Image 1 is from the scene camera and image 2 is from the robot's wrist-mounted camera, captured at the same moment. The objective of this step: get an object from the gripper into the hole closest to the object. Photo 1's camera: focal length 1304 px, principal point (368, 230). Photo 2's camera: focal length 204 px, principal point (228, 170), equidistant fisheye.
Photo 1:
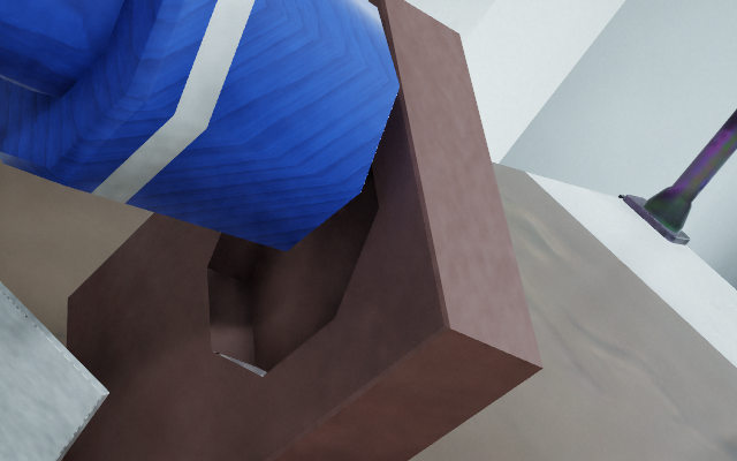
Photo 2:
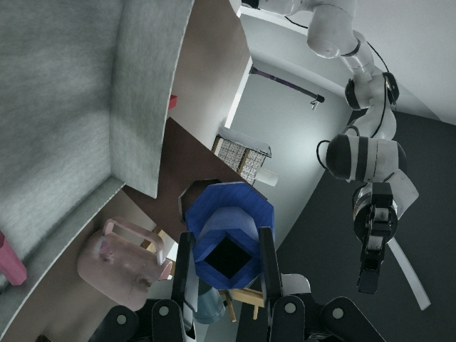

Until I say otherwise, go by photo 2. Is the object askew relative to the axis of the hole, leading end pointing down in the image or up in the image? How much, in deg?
up, 6.4 degrees
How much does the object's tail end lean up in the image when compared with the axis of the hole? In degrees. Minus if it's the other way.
-6.4
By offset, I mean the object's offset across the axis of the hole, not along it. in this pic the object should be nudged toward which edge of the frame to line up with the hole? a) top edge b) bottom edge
a
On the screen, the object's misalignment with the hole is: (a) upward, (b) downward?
(b) downward
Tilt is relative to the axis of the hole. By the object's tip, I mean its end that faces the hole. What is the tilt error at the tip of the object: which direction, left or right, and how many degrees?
Right, 1.6°
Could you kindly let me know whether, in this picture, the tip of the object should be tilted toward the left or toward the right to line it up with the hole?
The tip should be tilted toward the left.
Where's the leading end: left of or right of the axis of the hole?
right
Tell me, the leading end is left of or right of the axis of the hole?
right
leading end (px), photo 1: (301, 122)
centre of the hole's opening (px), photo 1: (286, 240)
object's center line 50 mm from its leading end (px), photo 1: (124, 39)
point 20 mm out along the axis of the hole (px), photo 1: (217, 210)
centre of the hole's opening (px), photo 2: (207, 208)
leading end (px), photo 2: (231, 210)
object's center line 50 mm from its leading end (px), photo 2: (230, 224)
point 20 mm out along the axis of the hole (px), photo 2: (204, 210)
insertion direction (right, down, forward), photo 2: [0.01, 0.08, 1.00]
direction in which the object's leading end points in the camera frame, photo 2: [0.04, -0.03, 1.00]
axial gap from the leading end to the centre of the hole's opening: 10.4 mm
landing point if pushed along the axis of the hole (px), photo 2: (231, 209)
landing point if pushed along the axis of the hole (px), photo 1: (335, 140)
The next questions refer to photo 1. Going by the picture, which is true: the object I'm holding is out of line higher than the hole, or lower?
higher
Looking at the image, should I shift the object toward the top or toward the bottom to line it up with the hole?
Shift it toward the bottom of the image.
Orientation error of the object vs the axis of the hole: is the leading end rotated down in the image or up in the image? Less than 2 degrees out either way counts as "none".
none
